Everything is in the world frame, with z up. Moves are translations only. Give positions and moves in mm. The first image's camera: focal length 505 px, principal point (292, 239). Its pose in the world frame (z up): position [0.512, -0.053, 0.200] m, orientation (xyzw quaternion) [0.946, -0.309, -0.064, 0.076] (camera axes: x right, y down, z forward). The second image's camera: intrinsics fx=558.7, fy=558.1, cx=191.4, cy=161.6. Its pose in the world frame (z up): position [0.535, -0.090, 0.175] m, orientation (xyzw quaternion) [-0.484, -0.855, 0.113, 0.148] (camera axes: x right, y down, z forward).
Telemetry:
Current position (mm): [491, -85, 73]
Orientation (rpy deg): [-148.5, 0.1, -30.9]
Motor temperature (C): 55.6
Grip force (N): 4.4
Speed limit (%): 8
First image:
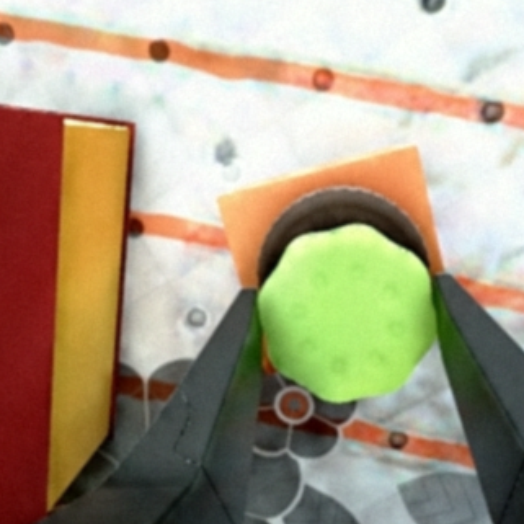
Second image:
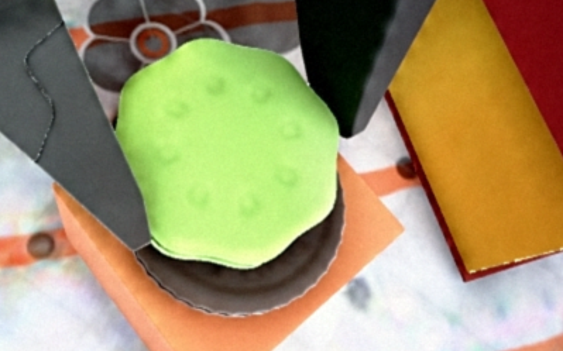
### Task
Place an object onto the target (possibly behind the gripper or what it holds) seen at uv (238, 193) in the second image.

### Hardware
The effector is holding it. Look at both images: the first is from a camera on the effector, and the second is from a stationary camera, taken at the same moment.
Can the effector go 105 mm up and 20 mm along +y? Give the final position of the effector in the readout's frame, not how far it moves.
[491, -65, 178]

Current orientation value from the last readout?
[-148.5, 0.1, -30.9]

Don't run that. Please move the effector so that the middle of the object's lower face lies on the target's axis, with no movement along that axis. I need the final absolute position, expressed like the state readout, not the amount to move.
[495, -78, 73]
